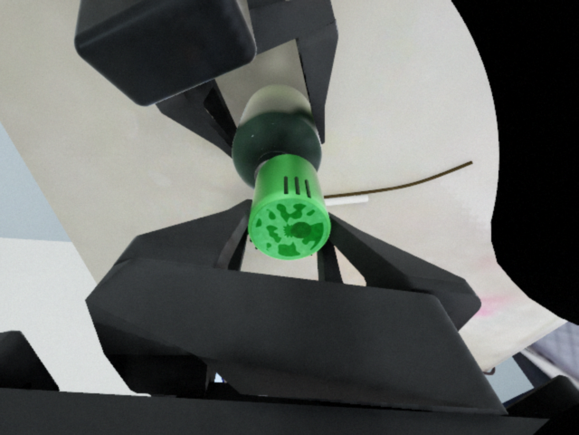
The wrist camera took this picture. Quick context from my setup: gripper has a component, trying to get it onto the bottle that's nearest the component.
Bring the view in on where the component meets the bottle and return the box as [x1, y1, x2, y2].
[220, 130, 350, 260]
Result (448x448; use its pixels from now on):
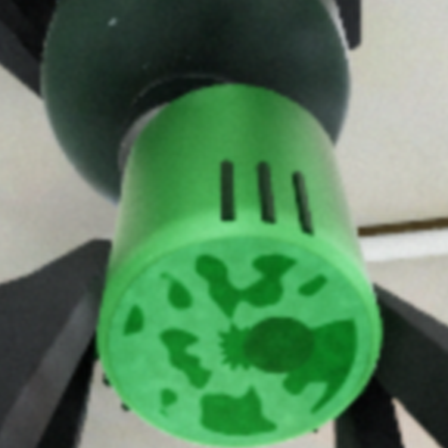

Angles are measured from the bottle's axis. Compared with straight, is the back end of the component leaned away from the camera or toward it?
Toward the camera

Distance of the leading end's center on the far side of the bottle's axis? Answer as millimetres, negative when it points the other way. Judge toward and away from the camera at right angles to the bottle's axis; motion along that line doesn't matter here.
2

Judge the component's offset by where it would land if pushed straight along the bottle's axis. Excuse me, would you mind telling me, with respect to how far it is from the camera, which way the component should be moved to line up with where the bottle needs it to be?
Nearer the camera

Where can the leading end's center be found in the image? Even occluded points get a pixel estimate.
[232, 186]

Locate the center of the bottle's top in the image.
[193, 170]

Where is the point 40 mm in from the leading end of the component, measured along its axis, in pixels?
[238, 326]

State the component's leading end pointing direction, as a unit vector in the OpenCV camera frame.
[-0.03, -0.57, 0.82]

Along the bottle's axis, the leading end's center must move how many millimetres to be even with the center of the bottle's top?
3 mm

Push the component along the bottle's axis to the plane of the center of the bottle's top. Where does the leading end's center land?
[232, 178]
